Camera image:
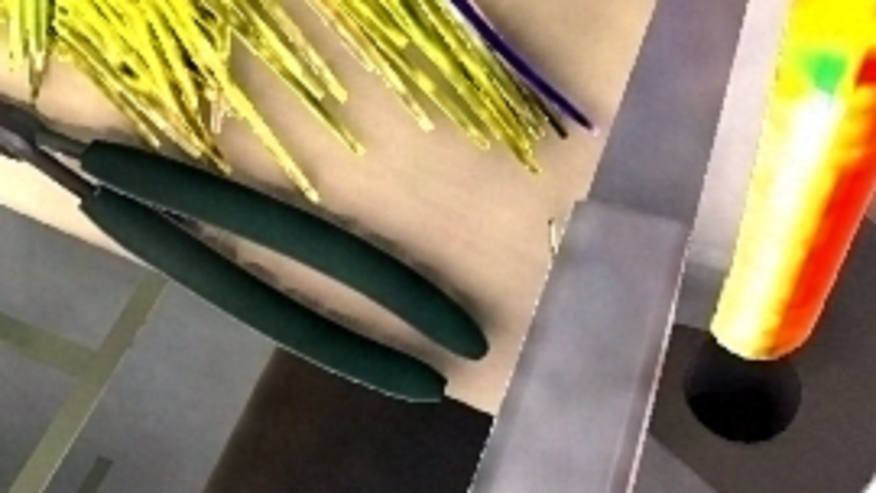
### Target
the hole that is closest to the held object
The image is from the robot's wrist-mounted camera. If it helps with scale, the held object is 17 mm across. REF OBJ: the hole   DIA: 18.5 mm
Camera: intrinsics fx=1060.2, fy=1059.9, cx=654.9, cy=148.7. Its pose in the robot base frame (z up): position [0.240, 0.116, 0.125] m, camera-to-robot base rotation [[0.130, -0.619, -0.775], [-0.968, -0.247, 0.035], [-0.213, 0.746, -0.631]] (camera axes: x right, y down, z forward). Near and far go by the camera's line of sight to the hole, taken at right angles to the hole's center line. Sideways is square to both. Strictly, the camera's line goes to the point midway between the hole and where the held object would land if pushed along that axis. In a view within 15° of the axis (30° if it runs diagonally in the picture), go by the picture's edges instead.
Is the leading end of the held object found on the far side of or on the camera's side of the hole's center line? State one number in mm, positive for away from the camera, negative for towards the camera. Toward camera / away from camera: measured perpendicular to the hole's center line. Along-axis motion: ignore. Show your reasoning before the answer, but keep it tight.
Leading end at (755, 313), hole at (742, 385)
Gap along the axis ≈ 11.9 mm
Pushed straight in, it lands at (742, 351)
Its miss has a component of 32.0 px away from the camera
Scale that way ≈ 5.65 px/mm
Offset = 32.0 / 5.65 = 5.7 mm
So: 5.7
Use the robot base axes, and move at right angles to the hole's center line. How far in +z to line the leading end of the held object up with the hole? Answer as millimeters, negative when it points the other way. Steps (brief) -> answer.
Move right ≈ 1.7 mm, along [0.03, -0.99, 0.14]
Move away from the camera ≈ -5.7 mm, along [0.00, -0.14, -0.99]
z: 1.7 × 0.14 + -5.7 × -0.99 = 5.9 mm
So: 5.9
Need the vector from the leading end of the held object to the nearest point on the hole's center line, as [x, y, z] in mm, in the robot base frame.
[0.0, -0.9, 5.9]
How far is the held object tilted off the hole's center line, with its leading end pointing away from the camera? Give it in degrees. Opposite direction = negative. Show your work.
If it were straight, the held object would be seen about 32° from end-on
It's seen about 31° from end-on
Its rear end leans 32 - 31 = 1° towards the camera, so its leading end points away from the camera
So: 1
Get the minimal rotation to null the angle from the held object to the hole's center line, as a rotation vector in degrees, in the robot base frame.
[0, 1, 0]
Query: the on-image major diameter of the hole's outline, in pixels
121
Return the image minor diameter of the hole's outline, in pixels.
106
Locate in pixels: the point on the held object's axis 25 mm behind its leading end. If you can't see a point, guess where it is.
(788, 220)
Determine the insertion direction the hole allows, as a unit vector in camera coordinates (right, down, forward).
[-0.10, 0.63, 0.77]
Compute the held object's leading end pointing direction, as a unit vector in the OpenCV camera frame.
[-0.10, 0.61, 0.78]
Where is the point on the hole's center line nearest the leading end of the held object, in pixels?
(755, 349)
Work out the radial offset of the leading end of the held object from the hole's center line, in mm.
5.9
